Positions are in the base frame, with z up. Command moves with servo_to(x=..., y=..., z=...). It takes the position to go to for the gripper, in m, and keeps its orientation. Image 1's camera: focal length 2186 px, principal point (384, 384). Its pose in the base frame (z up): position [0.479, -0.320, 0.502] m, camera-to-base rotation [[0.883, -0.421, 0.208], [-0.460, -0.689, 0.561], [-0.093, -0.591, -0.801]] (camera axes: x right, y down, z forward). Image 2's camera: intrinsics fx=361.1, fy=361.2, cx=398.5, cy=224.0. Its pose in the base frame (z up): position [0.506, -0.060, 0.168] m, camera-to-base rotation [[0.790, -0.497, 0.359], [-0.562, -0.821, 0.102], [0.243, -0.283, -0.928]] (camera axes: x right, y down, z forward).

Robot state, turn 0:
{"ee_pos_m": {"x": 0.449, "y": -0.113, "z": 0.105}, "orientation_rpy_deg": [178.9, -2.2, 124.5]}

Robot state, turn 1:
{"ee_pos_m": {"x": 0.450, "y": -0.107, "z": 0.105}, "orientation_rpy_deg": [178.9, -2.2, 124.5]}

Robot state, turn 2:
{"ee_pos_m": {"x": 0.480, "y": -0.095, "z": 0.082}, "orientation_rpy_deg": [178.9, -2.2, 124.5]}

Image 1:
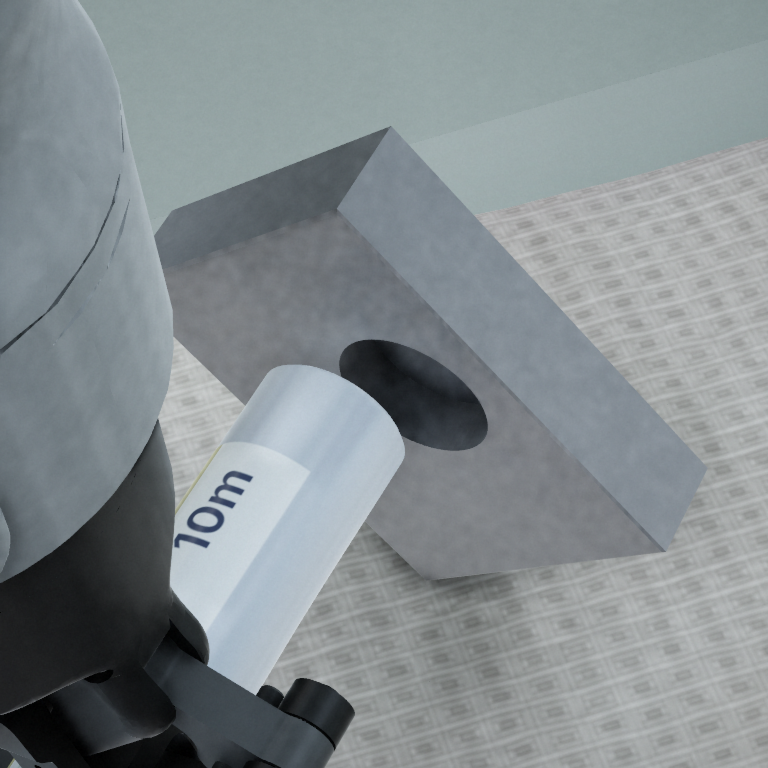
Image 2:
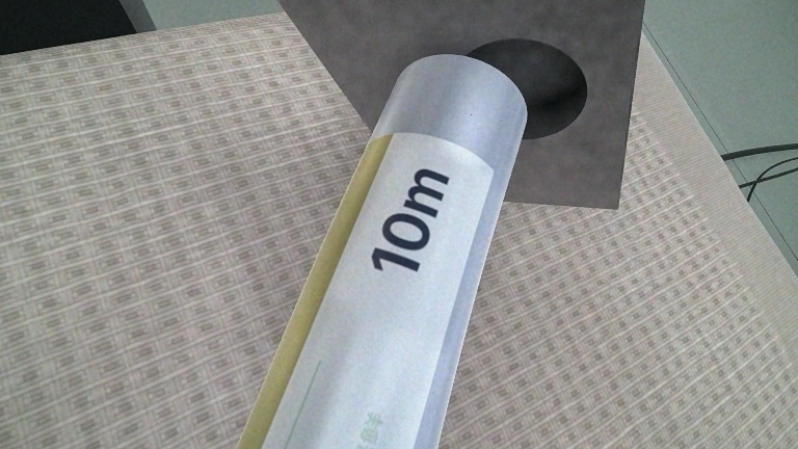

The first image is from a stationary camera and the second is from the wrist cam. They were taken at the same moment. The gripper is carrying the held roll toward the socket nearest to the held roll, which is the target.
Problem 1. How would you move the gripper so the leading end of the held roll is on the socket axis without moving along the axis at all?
servo_to(x=0.488, y=-0.107, z=0.083)
